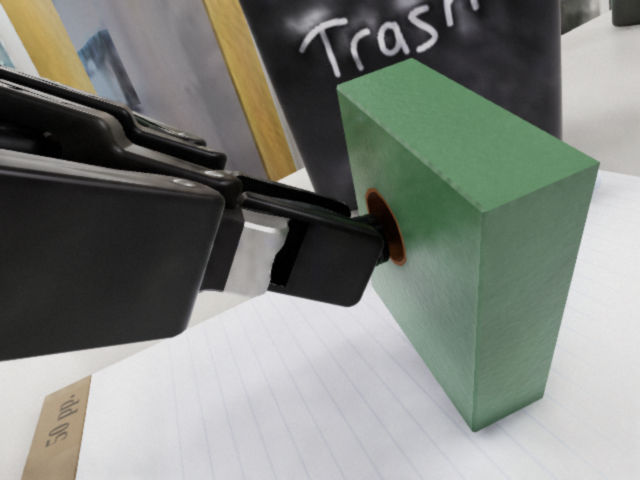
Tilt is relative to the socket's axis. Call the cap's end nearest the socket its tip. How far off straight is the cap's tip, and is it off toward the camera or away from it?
2°, away from the camera
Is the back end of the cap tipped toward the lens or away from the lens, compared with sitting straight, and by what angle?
Toward the lens, 2°
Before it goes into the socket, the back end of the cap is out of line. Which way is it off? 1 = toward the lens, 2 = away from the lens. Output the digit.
1
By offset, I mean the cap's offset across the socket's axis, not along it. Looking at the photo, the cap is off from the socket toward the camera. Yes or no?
No
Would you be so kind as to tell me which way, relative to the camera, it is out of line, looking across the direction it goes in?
Away from the camera
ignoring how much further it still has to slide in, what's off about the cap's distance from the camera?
it's too far
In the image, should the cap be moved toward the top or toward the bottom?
Top
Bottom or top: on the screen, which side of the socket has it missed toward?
bottom
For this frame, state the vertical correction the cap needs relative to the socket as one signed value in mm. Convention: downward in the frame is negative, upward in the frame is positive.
+2.0 mm
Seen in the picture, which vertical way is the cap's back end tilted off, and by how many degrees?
Up, 4°
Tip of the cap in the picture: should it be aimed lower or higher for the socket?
higher
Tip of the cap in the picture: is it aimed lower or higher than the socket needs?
lower
